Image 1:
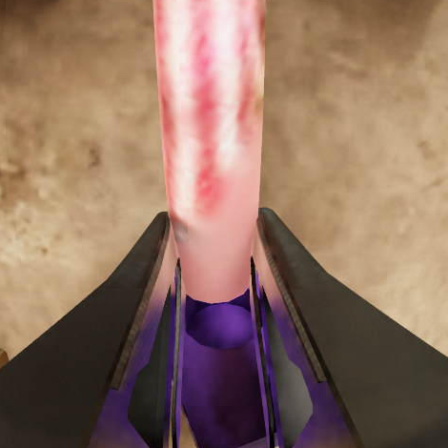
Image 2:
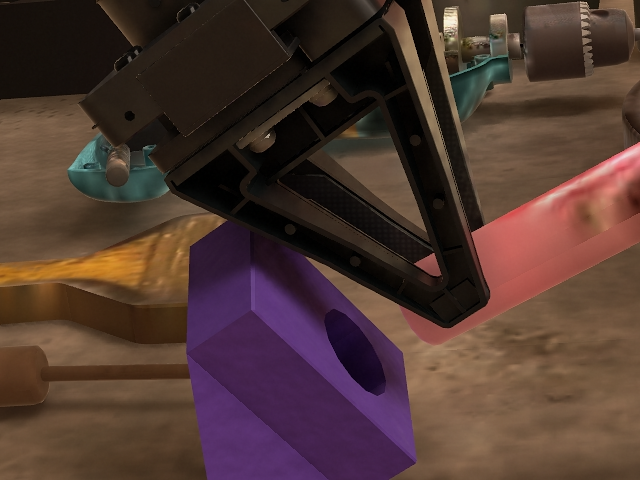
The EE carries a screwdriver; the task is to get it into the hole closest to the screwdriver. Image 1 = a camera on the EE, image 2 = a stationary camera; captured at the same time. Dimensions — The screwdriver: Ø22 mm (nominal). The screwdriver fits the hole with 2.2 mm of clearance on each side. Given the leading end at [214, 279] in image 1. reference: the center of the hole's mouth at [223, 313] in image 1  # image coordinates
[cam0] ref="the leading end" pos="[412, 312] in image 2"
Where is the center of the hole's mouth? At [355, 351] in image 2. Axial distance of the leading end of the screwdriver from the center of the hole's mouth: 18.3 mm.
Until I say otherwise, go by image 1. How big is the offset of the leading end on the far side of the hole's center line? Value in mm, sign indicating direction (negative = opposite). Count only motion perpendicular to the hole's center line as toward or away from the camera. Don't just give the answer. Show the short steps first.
Image 1: leading end at [214, 279], hole at [223, 313]
Image 2: leading end at [412, 312], hole at [355, 351]
Let g be the gap along the axis, d the offset away from image 1's camera, and s the offset to the right in image 1
s ≈ -2.3 mm
In image 1 it looks 9.9 mm out along the axis: 0.55 g + 0.83 d + 0.01 s = 9.9
In image 2 it looks 17.9 mm out along the axis: 0.93 g + 0.09 d - 0.34 s = 17.9
Solving: g = 18.4 mm, d = -0.3 mm
=> -0.3

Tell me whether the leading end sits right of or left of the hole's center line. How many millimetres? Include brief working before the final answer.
Leading end at [214, 279], hole at [223, 313]
Gap along the axis ≈ 18.3 mm
Pushed straight in, it lands at [215, 314]
Its miss has a component of 7.4 px left
Scale that way ≈ 3.22 px/mm
Offset = 7.4 / 3.22 = 2.3 mm
=> left, 2.3 mm

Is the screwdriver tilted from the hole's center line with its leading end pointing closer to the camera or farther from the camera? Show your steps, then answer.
If it were straight, the screwdriver would be seen about 38° from end-on
It's seen about 43° from end-on
Its rear end leans 43 - 38 = 5° farther from the camera, so its leading end points closer to the camera
=> closer

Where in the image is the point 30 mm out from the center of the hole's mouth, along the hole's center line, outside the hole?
[222, 251]

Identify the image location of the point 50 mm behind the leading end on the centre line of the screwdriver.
[211, 113]

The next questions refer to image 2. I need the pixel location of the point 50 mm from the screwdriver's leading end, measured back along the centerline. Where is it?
[581, 223]

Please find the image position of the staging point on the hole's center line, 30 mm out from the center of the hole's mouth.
[448, 292]

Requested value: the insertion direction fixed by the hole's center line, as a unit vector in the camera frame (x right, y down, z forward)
[-0.78, 0.53, 0.34]

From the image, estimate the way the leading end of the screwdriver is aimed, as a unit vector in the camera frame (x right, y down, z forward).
[-0.82, 0.46, 0.33]

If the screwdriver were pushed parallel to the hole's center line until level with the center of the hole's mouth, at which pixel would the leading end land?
[356, 348]
